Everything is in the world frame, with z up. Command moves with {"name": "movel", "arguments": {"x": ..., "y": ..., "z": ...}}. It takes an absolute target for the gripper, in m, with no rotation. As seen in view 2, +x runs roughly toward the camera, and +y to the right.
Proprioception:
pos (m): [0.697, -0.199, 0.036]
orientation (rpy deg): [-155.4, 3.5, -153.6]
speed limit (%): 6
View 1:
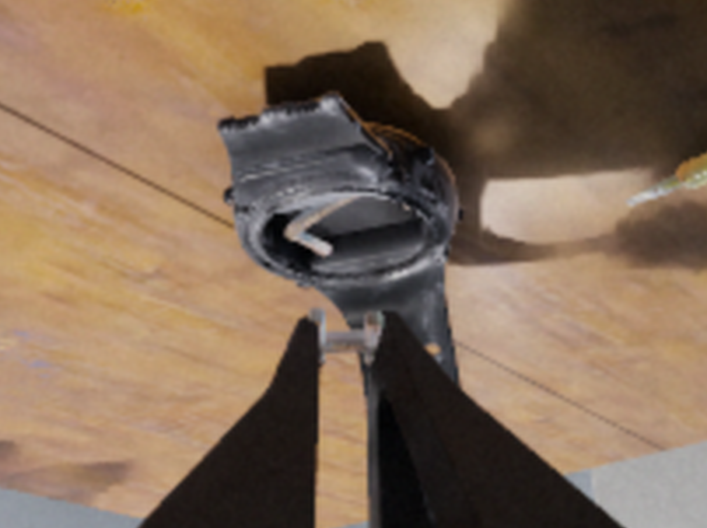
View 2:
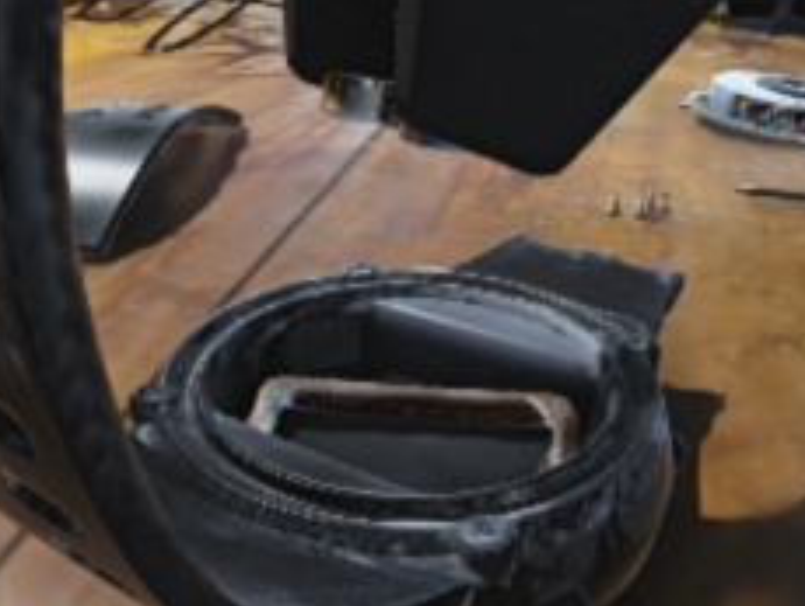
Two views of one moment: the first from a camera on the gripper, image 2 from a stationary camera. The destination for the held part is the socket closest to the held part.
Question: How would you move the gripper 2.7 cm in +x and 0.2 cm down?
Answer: {"name": "movel", "arguments": {"x": 0.724, "y": -0.199, "z": 0.034}}

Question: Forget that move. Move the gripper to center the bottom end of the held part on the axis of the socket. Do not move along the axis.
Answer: {"name": "movel", "arguments": {"x": 0.698, "y": -0.200, "z": 0.036}}

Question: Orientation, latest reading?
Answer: [-155.4, 3.5, -153.6]
